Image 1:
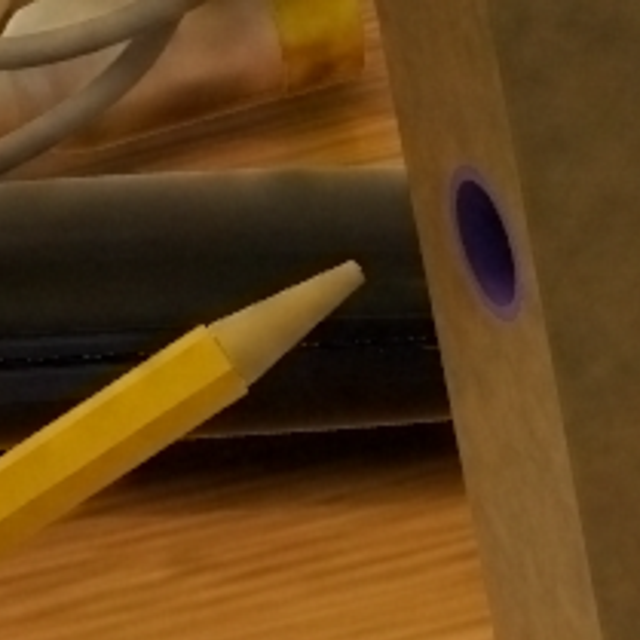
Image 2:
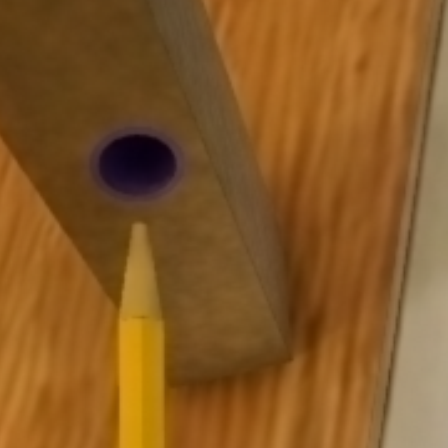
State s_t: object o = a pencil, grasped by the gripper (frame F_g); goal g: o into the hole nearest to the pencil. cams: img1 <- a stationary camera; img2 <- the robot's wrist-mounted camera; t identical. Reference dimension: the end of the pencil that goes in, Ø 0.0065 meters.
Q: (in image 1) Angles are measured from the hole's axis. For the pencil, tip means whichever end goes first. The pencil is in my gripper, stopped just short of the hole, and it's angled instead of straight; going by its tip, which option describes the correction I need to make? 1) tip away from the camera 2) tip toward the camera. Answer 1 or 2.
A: 1
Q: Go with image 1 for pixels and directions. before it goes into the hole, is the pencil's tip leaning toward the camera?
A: yes
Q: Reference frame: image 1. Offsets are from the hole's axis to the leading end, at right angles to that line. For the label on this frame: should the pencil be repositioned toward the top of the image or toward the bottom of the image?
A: Bottom
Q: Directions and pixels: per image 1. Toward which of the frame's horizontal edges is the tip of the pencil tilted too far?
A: Toward the top edge
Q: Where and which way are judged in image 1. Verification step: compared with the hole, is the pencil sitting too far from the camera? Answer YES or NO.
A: NO
